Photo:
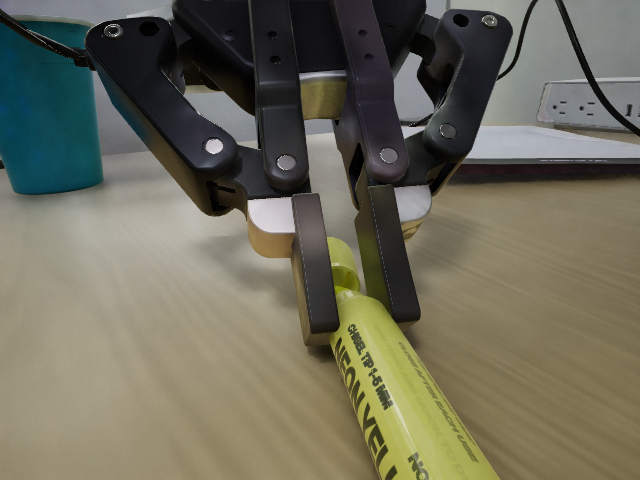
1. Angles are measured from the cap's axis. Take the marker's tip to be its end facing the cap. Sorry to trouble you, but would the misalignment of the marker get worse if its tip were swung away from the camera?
No
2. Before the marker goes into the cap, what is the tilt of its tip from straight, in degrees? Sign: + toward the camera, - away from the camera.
+2°
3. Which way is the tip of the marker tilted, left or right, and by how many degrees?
Left, 3 degrees
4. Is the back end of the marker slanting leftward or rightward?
It slants rightward.
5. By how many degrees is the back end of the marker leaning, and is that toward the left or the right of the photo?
3°, toward the right.
